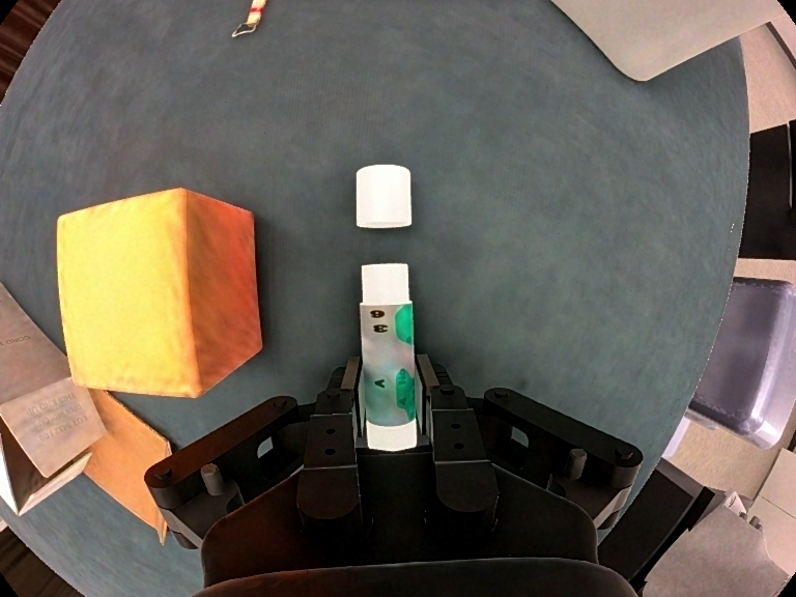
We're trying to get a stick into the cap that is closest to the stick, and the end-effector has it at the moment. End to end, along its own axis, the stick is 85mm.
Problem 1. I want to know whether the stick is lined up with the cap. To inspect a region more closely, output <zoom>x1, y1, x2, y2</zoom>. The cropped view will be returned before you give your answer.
<zoom>250, 140, 550, 440</zoom>
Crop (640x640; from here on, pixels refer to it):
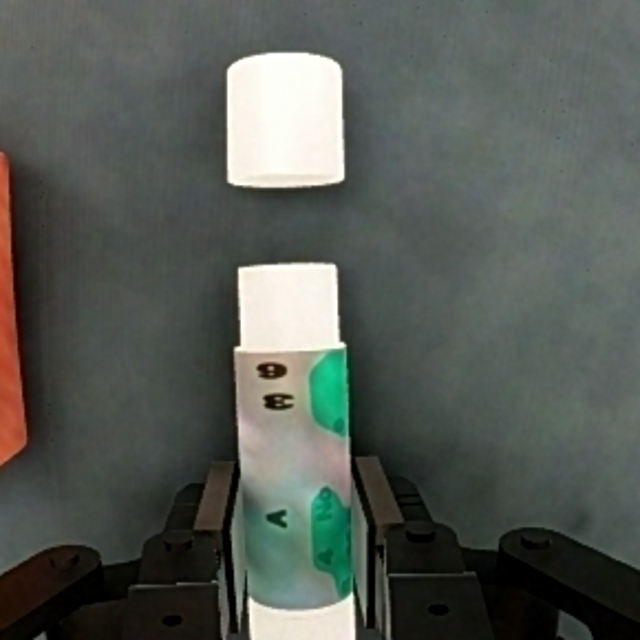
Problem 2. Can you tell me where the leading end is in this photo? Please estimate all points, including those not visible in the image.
(287, 267)
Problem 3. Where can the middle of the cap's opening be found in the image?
(286, 180)
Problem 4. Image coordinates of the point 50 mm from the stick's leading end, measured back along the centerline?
(296, 503)
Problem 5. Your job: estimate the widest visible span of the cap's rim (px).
100 px
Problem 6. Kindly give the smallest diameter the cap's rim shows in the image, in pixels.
12 px
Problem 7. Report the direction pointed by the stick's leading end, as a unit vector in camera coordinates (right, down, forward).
[-0.04, -1.00, -0.04]
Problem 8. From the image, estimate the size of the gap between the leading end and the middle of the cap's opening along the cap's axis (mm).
18 mm
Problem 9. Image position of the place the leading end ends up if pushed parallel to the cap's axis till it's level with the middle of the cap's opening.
(285, 182)
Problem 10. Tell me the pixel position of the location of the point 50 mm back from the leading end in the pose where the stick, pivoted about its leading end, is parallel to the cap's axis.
(293, 499)
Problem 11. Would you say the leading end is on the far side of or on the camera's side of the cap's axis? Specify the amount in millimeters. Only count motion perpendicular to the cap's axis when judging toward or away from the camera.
Can't tell exactly from this view: probably between 1 mm to the camera's side and 15 mm to the far side. I'd look again from closer, or from another side.
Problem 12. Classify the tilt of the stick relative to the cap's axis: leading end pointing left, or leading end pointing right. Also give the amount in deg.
left, 1°
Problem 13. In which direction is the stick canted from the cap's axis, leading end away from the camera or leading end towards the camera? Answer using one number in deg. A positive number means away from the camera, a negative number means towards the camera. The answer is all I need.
4
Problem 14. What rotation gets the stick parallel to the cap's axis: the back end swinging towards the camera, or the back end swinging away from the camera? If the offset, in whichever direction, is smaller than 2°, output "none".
away
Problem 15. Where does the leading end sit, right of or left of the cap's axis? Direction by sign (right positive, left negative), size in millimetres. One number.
0
